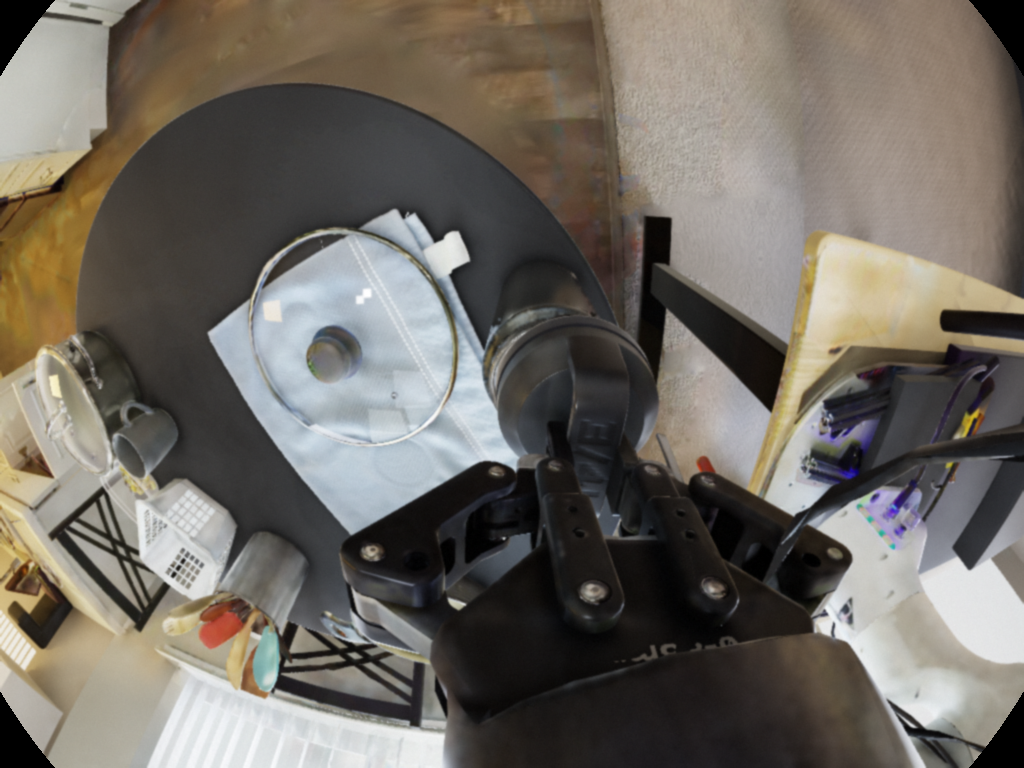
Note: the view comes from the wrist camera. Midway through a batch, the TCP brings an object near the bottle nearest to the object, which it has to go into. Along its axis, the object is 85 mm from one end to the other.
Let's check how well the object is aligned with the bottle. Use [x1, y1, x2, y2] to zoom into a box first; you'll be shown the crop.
[390, 250, 680, 540]
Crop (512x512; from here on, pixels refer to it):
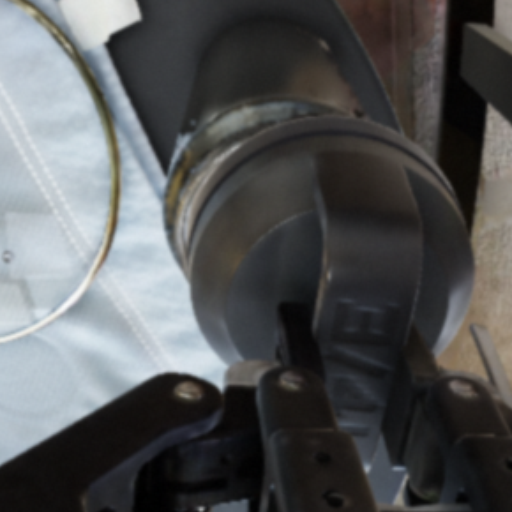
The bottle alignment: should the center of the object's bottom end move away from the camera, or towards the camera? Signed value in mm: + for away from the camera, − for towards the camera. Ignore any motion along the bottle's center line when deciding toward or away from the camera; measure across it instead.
10
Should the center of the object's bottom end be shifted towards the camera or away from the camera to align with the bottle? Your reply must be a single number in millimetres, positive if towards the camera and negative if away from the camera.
-10
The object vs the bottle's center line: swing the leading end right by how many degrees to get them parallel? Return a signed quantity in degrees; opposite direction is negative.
-1
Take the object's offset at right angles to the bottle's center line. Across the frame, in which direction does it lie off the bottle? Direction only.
right
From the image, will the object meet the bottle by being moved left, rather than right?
Yes
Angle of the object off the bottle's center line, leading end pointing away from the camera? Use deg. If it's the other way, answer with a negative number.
-1
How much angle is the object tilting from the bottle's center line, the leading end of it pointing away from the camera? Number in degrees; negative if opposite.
-1
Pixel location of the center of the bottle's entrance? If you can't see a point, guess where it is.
(286, 239)
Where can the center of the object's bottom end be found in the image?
(320, 215)
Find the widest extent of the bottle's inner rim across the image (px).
211 px
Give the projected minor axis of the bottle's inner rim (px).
188 px
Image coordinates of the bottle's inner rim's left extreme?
(182, 256)
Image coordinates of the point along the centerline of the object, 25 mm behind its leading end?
(327, 253)
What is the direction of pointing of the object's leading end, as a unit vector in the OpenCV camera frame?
[0.05, -0.45, 0.89]
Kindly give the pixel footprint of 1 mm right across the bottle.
3.0
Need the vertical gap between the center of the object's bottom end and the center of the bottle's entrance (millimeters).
7 mm
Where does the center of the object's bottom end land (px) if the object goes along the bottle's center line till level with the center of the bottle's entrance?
(318, 206)
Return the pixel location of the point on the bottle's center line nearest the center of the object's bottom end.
(287, 250)
